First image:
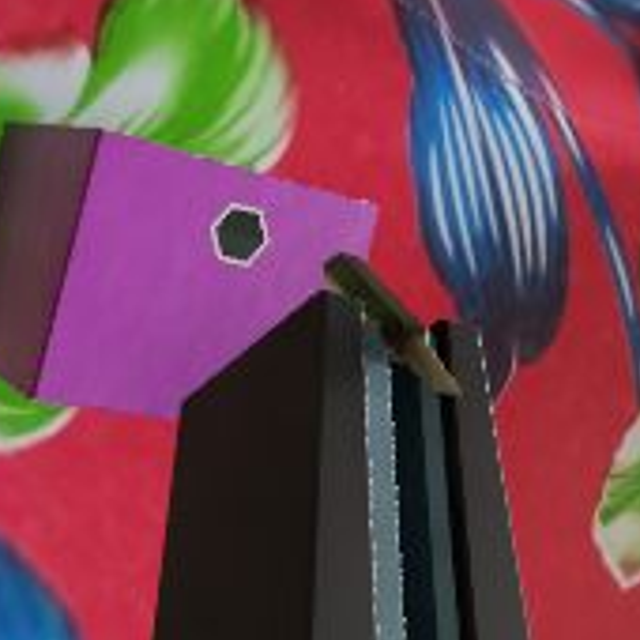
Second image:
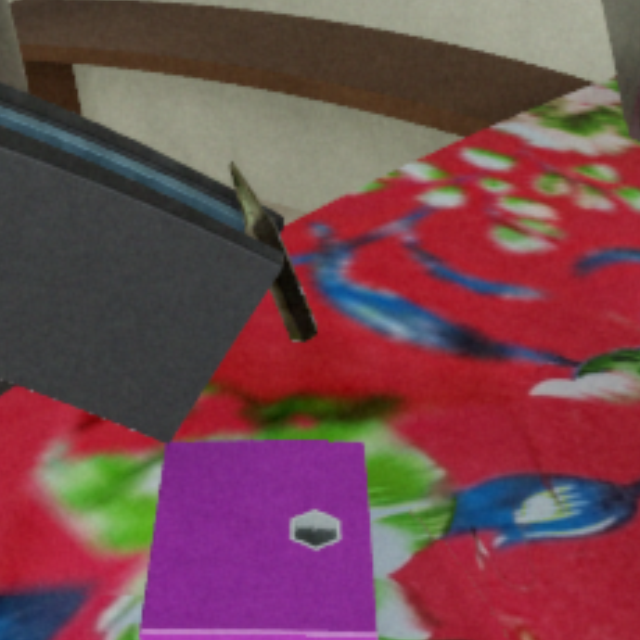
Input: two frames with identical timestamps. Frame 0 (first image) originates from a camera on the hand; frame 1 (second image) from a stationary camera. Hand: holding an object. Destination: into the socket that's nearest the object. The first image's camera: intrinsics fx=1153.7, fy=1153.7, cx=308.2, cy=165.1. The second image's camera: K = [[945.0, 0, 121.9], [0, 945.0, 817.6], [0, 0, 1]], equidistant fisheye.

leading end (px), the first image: (341, 268)
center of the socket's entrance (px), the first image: (240, 234)
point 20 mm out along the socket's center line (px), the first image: (322, 253)
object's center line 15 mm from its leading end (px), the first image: (400, 335)
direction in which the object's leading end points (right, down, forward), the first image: [-0.33, -0.32, 0.89]
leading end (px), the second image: (305, 335)
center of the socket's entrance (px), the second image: (315, 529)
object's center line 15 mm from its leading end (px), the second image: (263, 235)
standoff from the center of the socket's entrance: 31.5 mm
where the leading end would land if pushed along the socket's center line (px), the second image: (307, 508)
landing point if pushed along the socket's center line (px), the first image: (207, 236)

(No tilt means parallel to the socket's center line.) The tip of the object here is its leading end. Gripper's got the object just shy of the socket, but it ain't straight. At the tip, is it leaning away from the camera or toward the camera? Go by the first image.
Away

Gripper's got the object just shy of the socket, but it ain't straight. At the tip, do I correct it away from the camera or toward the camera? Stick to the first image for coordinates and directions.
Toward

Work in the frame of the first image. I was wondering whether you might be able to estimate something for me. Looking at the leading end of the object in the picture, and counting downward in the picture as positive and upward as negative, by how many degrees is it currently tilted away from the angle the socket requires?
-18°

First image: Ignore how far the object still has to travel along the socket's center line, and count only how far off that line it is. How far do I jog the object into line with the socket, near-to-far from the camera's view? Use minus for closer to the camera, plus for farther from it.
+4.5 mm

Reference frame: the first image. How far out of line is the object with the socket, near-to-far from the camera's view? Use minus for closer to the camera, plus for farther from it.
-4.5 mm

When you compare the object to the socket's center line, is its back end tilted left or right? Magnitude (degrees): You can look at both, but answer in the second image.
18° left

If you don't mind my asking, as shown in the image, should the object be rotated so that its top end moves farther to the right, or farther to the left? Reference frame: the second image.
Its top end should move 18° farther to the right.
